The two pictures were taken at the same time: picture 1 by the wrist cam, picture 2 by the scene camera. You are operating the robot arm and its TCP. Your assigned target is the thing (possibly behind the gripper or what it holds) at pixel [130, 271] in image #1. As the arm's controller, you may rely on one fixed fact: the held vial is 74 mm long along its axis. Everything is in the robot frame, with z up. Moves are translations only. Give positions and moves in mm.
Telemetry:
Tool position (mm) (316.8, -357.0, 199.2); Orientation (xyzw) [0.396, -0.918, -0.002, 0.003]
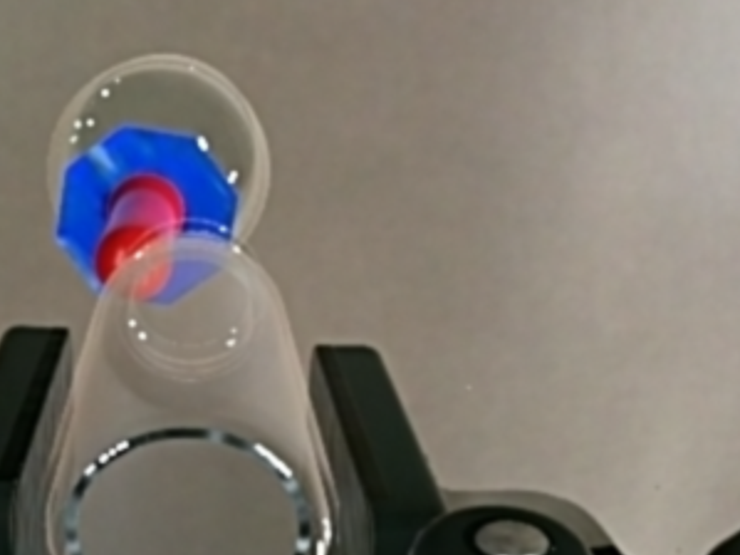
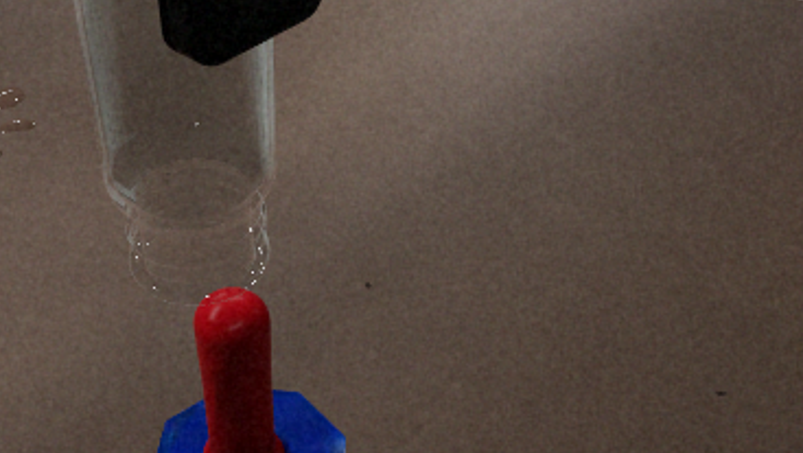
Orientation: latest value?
[0.396, -0.918, -0.002, 0.003]

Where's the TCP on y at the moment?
-357.0 mm
